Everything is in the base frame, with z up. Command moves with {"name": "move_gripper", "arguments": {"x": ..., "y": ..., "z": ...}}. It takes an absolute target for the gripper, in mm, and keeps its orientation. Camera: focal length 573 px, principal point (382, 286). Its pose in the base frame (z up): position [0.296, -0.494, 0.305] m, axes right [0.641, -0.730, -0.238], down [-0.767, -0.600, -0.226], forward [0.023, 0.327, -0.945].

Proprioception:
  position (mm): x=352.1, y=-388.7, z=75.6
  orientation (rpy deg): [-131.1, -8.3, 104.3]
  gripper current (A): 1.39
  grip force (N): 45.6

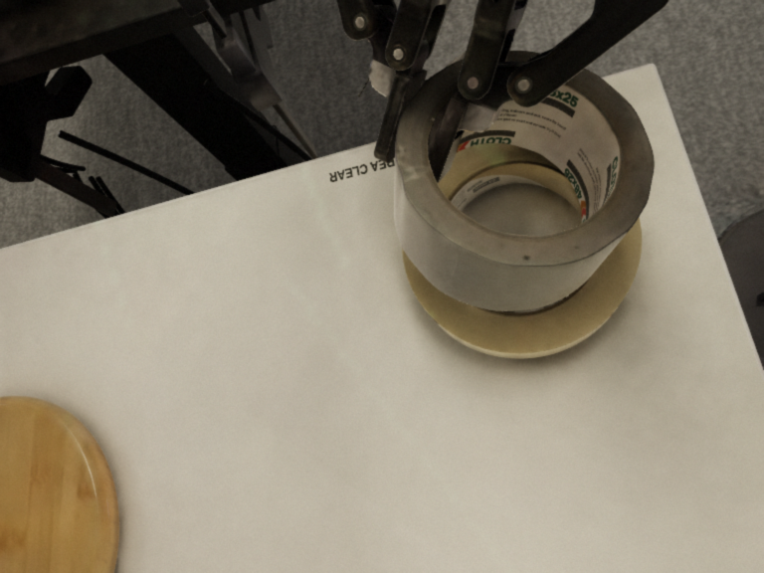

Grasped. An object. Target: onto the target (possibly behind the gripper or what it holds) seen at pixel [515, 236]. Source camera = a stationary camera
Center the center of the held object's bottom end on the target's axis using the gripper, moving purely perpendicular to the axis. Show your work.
Now at x=352.1, y=-388.7, z=75.6
Move by x=-1.6, y=-9.7, z=0.0
x: 352.1 - 1.6 = 350.5
y: -388.7 - 9.7 = -398.4
z: 75.6 + 0.0 = 75.6
Answer: {"name": "move_gripper", "arguments": {"x": 350.5, "y": -398.4, "z": 75.6}}
